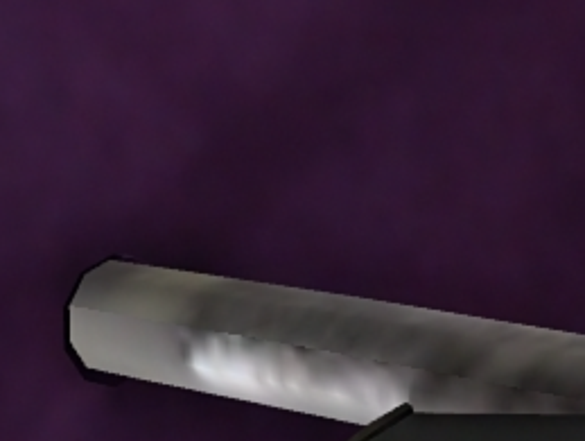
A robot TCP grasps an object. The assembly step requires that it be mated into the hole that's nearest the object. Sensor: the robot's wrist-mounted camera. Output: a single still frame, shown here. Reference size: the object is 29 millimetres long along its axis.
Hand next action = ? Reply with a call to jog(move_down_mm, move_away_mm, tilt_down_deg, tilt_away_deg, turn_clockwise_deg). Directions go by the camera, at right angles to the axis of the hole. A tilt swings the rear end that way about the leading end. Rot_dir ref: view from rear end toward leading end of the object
jog(0.1, 0.7, 0, -3, 0)
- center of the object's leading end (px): (110, 316)
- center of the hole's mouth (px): (116, 320)
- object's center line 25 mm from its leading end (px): (581, 408)
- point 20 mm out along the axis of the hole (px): (452, 389)
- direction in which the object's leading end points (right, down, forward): [-0.70, -0.07, 0.71]
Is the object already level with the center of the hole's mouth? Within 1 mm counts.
yes
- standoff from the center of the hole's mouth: 0.4 mm
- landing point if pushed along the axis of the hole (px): (105, 315)
